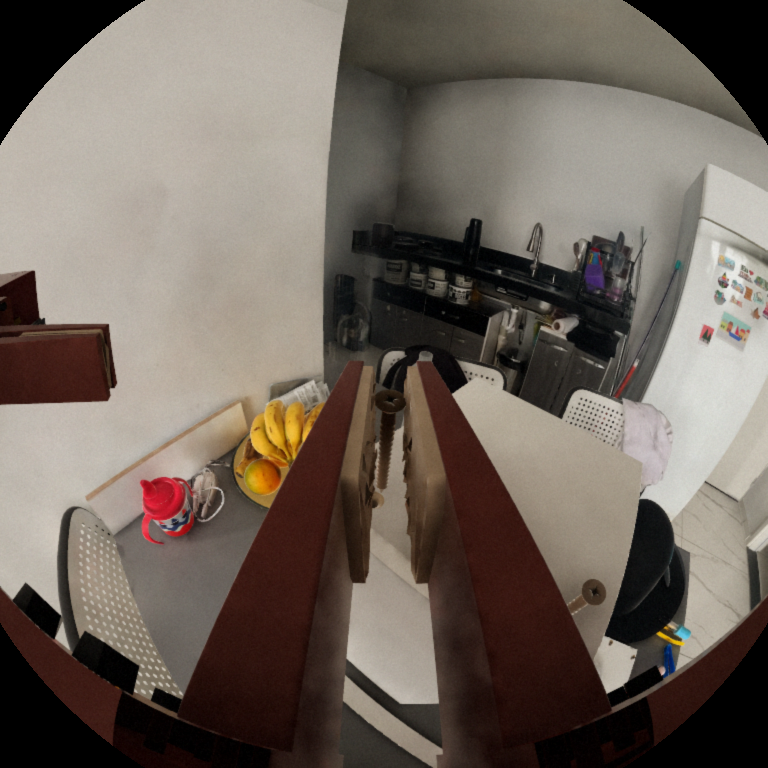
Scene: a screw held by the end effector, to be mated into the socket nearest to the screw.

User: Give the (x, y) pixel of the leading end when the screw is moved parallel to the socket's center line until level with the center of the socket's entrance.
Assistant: (378,512)
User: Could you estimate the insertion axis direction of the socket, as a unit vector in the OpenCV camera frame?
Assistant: [-0.08, 0.85, 0.52]
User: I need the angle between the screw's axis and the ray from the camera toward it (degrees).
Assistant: 33 degrees
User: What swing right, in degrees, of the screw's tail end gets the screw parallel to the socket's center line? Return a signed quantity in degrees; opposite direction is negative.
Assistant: 1
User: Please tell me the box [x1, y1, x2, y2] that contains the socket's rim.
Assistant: [363, 492, 382, 507]
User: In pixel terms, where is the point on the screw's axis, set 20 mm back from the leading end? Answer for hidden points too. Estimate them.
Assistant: (385,450)
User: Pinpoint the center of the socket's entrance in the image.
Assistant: (372,500)
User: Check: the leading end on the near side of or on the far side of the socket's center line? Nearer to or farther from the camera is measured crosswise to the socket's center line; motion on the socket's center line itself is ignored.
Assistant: Near side
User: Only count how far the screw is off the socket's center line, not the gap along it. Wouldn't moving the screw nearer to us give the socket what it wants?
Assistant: No
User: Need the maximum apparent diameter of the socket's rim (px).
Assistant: 20 px
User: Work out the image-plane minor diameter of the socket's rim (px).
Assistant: 15 px
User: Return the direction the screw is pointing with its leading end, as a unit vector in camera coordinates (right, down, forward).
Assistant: [-0.06, 0.80, 0.60]
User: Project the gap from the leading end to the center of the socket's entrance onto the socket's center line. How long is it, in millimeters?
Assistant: 9.9 mm
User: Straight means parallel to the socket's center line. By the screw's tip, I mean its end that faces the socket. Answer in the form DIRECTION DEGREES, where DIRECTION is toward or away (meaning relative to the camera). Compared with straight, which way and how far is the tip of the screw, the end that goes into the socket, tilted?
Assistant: away 5
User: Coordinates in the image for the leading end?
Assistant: (380,493)
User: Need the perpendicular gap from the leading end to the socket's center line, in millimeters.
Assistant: 5.2 mm
